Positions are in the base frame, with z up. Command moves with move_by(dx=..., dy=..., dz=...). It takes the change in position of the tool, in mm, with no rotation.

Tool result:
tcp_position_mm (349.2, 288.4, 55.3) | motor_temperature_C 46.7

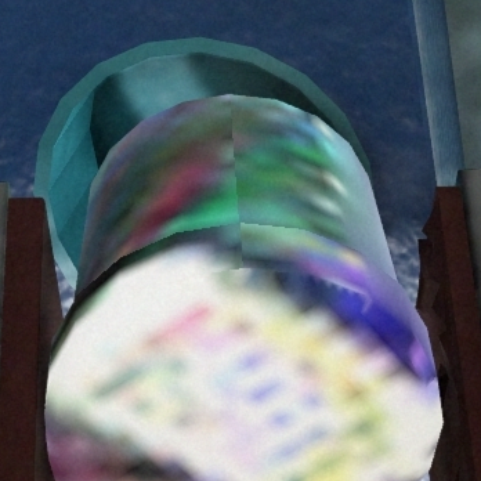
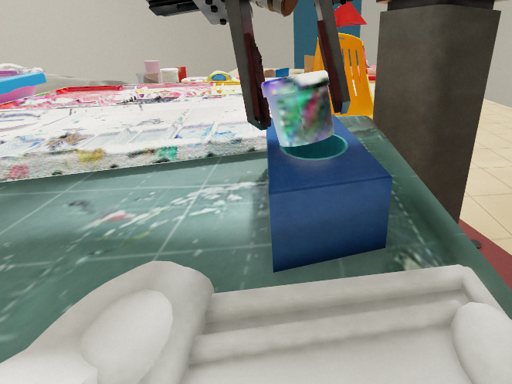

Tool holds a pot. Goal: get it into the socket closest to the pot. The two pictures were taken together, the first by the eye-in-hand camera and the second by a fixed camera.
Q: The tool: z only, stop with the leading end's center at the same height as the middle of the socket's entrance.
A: move_by(dx=0.0, dy=0.0, dz=-3.8)
